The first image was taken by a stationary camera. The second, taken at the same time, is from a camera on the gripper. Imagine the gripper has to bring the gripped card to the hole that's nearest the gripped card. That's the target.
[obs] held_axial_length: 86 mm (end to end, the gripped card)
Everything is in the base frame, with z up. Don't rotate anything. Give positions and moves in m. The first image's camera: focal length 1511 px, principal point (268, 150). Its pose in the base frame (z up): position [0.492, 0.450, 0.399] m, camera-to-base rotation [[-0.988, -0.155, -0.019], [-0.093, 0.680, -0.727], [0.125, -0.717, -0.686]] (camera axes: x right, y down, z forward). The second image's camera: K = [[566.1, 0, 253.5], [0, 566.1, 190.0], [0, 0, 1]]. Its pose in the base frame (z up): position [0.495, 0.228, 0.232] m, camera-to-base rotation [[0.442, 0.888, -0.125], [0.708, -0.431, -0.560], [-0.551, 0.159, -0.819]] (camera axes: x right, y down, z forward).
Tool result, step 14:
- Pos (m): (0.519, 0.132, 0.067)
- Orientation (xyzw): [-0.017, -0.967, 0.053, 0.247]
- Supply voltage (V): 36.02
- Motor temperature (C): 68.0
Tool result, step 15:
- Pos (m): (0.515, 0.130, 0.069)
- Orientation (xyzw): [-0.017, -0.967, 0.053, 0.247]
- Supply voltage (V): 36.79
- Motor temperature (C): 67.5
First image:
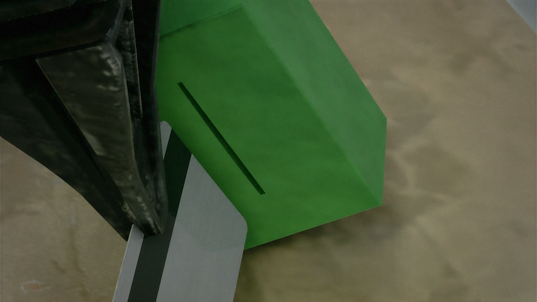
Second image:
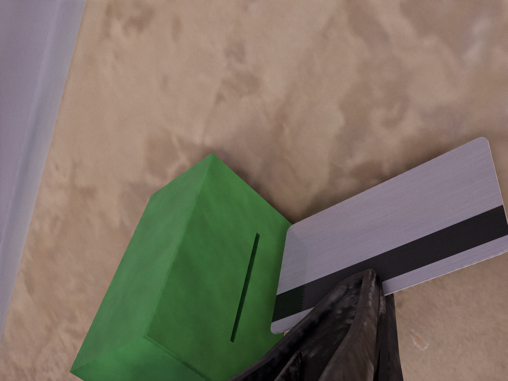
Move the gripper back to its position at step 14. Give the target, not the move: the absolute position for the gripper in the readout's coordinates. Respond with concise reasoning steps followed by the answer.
Now at (0.515, 0.130, 0.069)
Move by (0.004, 0.002, -0.002)
x: 0.515 + 0.004 = 0.519
y: 0.130 + 0.002 = 0.132
z: 0.069 - 0.002 = 0.067
Answer: (0.519, 0.132, 0.067)
